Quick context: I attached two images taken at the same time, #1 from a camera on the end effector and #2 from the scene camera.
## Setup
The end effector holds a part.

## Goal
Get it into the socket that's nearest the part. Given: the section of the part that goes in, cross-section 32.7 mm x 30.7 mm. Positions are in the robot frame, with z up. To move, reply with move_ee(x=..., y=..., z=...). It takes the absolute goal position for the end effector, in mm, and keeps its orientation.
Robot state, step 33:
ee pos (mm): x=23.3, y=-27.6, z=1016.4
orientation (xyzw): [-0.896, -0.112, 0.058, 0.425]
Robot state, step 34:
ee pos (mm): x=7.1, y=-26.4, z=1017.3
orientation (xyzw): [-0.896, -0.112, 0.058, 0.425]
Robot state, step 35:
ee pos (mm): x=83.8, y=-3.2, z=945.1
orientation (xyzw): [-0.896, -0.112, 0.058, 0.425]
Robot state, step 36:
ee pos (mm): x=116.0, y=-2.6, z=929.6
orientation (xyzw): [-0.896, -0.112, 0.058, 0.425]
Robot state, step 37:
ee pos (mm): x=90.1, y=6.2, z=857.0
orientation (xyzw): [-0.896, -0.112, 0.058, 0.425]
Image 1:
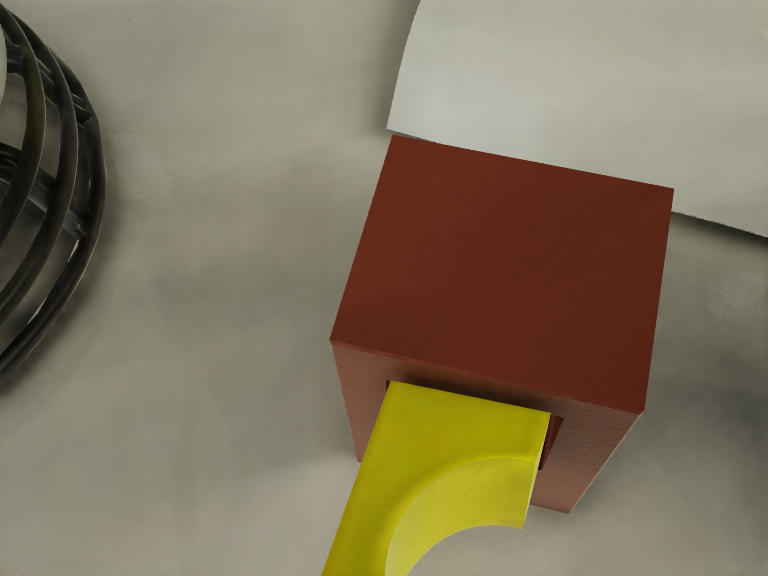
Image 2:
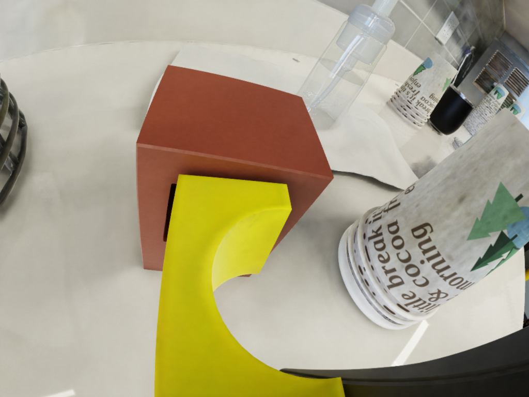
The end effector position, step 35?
x=83.8, y=-3.2, z=945.1
